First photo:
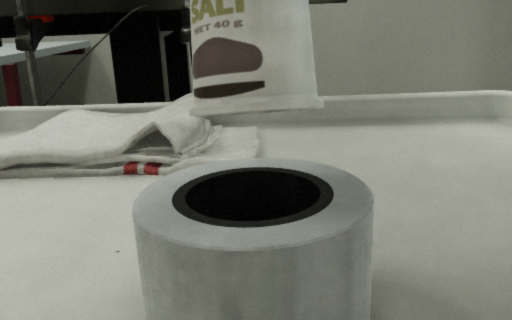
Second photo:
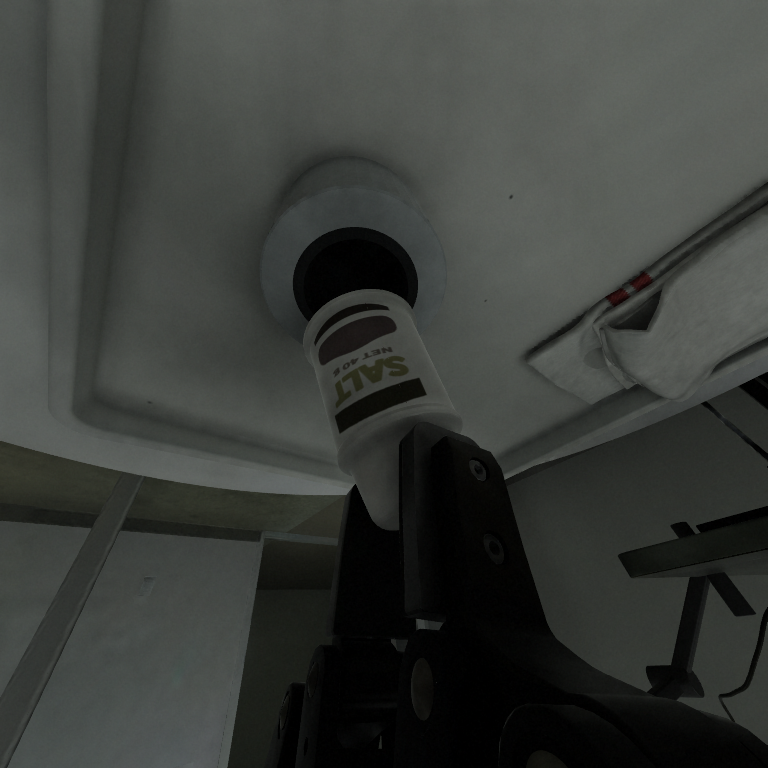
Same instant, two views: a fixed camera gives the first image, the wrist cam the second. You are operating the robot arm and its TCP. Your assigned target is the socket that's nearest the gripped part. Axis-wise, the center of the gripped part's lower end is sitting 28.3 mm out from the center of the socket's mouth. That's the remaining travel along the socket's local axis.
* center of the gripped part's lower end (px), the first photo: [256, 112]
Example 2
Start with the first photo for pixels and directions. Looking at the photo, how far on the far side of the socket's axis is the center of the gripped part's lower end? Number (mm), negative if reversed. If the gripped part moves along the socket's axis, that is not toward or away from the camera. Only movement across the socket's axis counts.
+2
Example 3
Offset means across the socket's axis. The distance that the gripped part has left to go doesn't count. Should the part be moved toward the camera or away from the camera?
toward the camera
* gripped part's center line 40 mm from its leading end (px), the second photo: [392, 422]
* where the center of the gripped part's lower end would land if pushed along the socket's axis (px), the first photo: [259, 190]
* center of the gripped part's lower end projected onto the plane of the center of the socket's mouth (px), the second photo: [358, 299]
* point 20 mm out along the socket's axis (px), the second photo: [358, 318]
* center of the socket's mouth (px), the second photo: [357, 293]
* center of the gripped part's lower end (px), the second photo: [361, 337]
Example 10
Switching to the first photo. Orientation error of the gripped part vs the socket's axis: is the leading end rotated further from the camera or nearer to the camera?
nearer
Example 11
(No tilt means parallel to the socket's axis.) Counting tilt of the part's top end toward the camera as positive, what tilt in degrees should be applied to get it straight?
13°
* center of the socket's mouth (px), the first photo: [252, 192]
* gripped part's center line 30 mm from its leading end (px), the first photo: [250, 23]
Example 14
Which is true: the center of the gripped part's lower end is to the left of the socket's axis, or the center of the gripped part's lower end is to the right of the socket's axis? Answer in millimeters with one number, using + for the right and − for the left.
+2
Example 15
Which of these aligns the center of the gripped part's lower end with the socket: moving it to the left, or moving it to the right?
left
